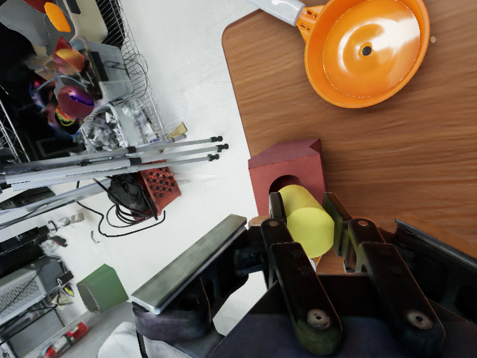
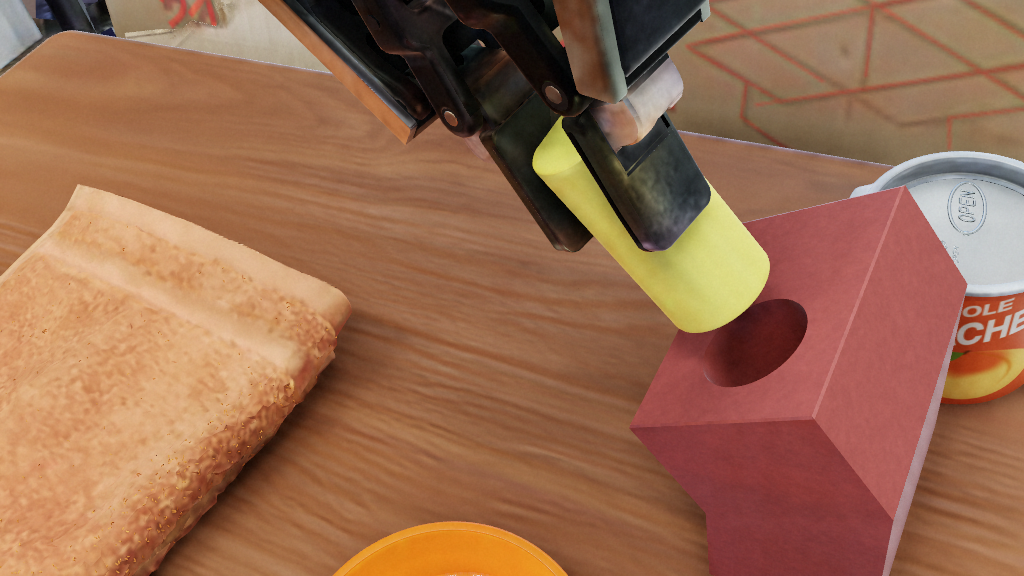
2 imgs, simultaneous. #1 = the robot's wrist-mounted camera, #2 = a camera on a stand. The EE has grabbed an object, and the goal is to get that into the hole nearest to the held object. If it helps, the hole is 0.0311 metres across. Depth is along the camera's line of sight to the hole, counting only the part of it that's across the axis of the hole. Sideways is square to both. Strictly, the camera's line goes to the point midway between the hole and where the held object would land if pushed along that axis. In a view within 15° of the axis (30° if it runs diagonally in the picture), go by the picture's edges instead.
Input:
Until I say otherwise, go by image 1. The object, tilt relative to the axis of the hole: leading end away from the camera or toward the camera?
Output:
away
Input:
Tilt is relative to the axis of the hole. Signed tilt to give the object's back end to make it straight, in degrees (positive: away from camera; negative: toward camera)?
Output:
+4°
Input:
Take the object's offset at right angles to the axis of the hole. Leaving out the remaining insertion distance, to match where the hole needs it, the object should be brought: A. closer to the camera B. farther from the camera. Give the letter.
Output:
A
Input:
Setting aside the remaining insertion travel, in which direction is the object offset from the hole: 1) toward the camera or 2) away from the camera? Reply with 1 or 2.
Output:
2
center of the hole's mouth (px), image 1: (287,193)
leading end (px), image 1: (292,203)
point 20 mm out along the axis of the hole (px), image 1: (291,201)
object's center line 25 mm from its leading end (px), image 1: (298,213)
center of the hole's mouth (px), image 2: (753,341)
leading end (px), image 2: (719,288)
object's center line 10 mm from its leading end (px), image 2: (698,263)
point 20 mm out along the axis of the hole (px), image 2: (713,290)
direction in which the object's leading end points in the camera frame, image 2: [0.64, 0.63, 0.44]
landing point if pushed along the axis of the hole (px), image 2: (754,333)
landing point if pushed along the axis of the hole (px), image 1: (289,196)
